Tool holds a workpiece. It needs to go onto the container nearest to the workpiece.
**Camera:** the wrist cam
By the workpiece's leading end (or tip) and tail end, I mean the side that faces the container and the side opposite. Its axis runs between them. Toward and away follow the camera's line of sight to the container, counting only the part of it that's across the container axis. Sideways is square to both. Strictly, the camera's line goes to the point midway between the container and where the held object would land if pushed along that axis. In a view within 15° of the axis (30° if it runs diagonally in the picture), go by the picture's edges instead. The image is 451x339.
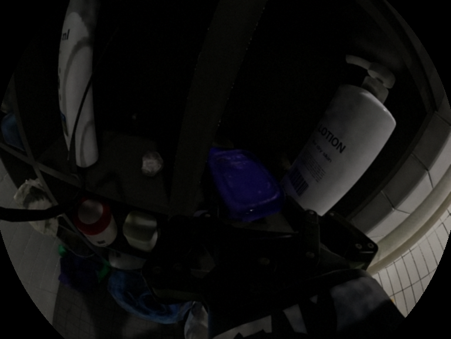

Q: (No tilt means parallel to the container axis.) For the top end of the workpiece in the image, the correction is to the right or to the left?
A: right
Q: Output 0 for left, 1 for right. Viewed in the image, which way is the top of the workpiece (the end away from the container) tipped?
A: 0
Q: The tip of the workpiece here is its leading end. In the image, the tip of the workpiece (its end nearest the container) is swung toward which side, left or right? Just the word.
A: right
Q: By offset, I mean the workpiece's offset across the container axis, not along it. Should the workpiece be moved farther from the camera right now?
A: Yes
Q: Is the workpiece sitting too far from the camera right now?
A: No
